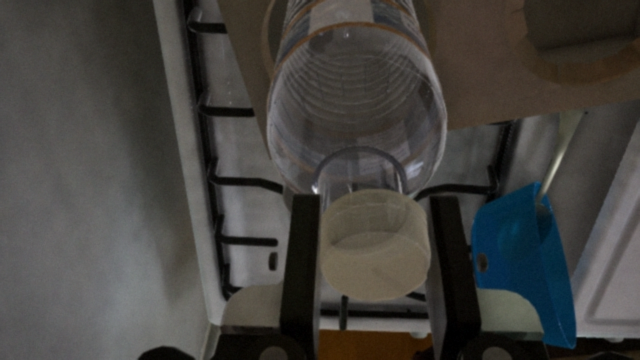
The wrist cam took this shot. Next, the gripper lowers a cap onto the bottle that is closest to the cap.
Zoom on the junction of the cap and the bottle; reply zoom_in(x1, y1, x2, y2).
zoom_in(270, 130, 460, 320)
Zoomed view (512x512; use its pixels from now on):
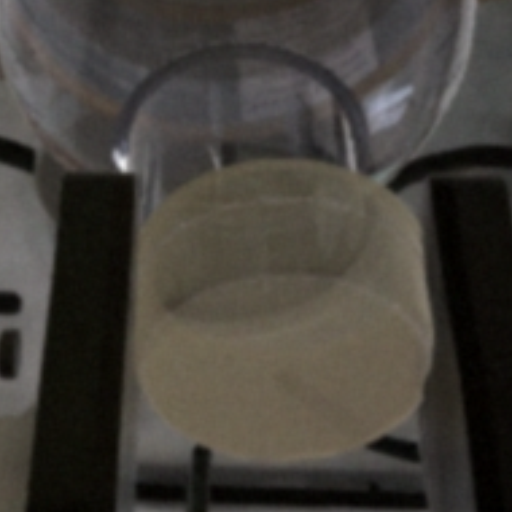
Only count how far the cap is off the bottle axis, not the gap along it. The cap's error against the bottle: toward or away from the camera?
Toward
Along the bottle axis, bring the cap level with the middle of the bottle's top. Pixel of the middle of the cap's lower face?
[271, 179]
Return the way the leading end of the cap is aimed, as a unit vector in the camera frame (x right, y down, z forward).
[0.03, -0.66, 0.75]
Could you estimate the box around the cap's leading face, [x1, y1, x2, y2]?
[134, 158, 427, 360]
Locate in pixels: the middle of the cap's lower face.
[278, 266]
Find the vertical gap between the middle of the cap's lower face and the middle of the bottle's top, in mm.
13 mm
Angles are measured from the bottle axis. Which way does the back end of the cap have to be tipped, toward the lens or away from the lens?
Toward the lens
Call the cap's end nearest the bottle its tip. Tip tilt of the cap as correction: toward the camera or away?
As correction, the tip should be tilted 5.5° away from the camera.
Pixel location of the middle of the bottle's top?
[242, 216]
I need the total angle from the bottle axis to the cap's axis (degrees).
5.6°
